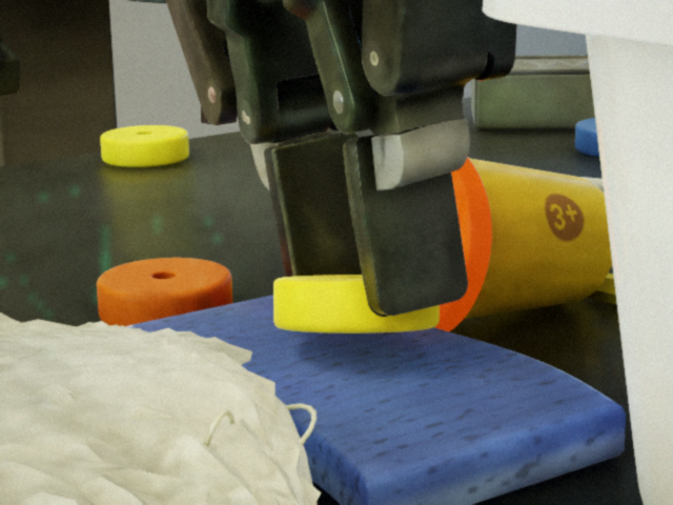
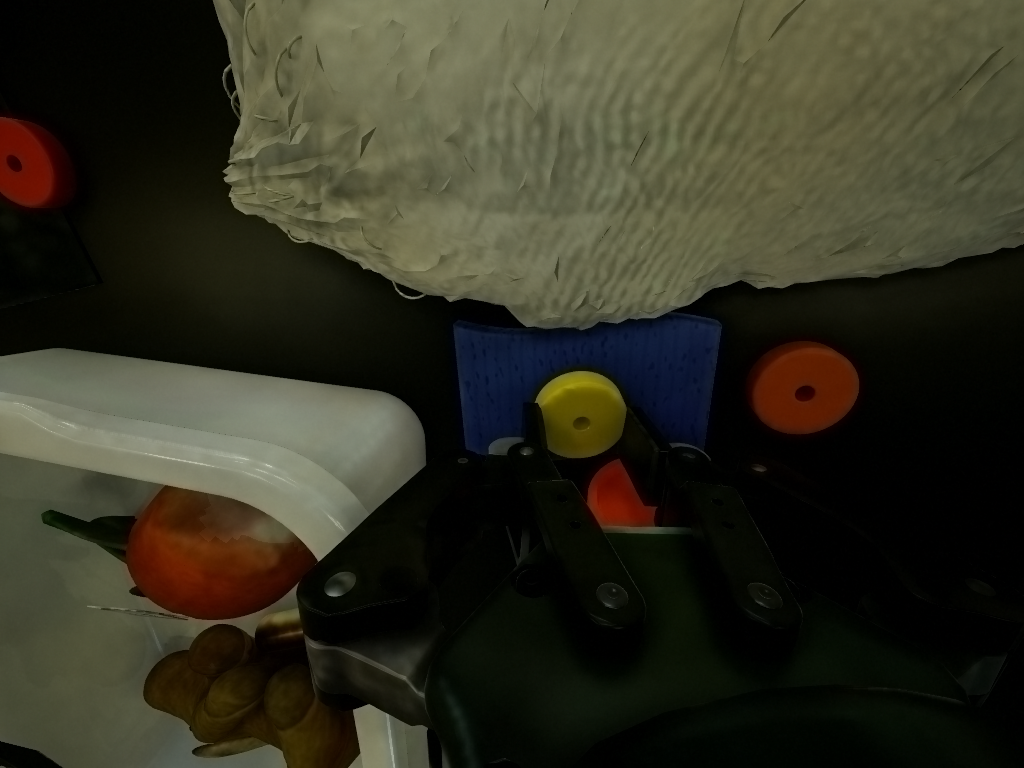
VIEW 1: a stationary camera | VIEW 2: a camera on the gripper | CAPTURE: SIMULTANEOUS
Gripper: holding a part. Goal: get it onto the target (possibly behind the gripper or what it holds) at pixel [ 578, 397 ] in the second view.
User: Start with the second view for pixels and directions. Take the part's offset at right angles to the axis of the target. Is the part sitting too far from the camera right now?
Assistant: Yes

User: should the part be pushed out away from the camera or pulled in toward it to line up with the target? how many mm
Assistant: pulled in toward the camera, 2 mm

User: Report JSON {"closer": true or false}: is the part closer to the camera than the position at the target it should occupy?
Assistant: {"closer": false}

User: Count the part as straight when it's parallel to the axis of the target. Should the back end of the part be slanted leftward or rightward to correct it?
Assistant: It should be slanted leftward.

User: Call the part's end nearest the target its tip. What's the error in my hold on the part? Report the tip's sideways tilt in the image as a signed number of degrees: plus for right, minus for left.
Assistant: -13°

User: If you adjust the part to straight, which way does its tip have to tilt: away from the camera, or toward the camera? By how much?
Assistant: Away from the camera, 7 degrees

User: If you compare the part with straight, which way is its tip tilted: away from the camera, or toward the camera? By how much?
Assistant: Toward the camera, 7 degrees

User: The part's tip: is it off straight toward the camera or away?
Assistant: Toward, by 7°.
